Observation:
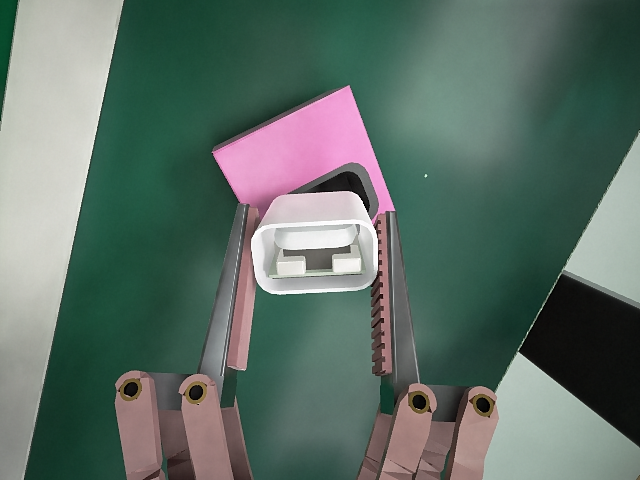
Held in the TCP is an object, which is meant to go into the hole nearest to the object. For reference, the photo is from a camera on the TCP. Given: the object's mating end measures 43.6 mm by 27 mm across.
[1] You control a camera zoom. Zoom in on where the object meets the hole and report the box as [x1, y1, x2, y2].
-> [170, 80, 410, 320]
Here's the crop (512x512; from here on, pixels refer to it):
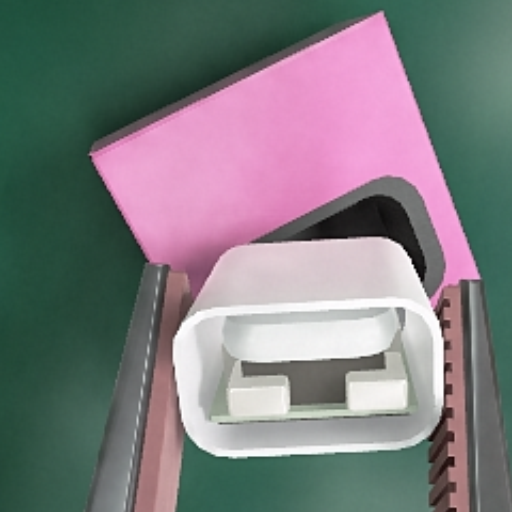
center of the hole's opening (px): [336, 276]
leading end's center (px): [314, 297]
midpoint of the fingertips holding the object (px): [314, 294]
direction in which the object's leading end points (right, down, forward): [0.01, -0.36, 0.93]
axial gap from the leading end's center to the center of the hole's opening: 19 mm
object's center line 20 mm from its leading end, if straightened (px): [338, 323]
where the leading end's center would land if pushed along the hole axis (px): [294, 276]
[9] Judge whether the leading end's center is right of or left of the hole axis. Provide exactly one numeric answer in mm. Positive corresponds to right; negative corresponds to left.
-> -11
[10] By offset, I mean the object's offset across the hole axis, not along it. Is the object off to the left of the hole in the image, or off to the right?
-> It's off to the left.
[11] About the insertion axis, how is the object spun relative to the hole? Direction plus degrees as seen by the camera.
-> CW 21°
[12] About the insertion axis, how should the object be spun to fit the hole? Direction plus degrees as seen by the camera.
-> CCW 21°
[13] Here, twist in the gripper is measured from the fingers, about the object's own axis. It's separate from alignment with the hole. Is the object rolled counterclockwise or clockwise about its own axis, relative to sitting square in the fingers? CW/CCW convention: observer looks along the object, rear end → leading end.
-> counterclockwise
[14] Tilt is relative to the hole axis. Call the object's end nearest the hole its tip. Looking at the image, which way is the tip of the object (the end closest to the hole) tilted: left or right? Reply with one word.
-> right
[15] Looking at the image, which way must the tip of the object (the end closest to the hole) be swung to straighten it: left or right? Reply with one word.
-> left
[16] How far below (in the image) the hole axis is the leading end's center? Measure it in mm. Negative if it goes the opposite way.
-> -1
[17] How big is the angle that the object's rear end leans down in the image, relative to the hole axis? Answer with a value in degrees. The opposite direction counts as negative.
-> 2
